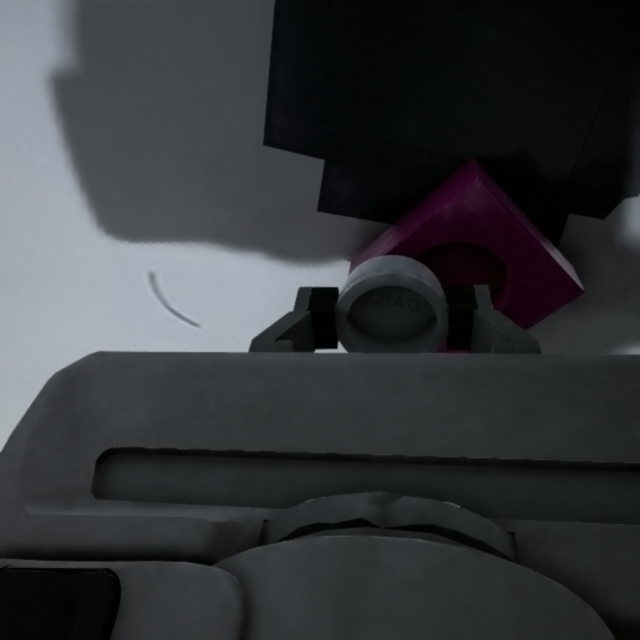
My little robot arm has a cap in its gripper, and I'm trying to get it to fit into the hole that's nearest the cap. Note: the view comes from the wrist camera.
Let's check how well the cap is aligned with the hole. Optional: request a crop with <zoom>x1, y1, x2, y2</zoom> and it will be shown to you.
<zoom>190, 80, 580, 470</zoom>
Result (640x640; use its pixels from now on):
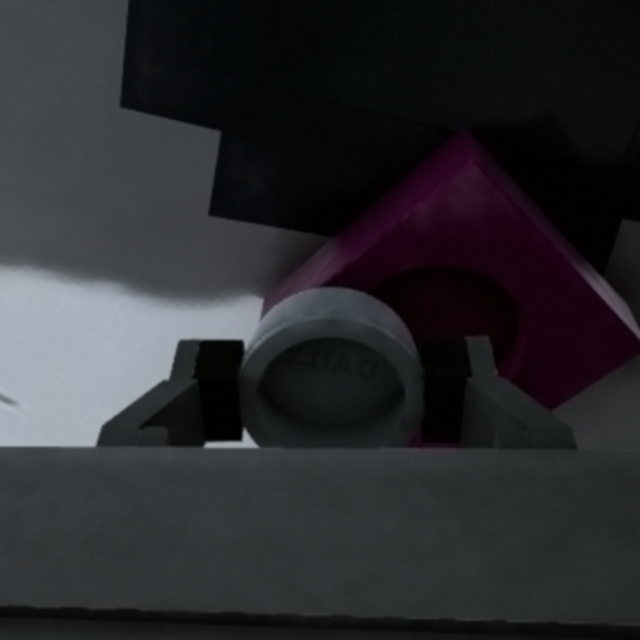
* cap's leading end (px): (330, 358)
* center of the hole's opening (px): (434, 345)
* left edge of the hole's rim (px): (345, 348)
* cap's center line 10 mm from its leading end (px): (330, 380)
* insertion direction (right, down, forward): [0.13, -0.55, 0.83]
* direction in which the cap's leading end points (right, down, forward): [0.12, -0.53, 0.84]
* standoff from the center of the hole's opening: 14.9 mm

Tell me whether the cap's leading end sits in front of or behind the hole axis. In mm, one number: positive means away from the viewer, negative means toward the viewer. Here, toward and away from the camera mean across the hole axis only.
-6.3

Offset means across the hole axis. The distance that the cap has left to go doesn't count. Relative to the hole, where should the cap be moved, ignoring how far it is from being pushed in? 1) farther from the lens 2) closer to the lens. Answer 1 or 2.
1

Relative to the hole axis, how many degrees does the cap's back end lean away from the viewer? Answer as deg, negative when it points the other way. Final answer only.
-0.7

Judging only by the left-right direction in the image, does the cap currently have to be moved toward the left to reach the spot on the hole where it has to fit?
No

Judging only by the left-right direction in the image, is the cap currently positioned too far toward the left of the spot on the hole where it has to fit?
Yes
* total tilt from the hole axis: 1.3°
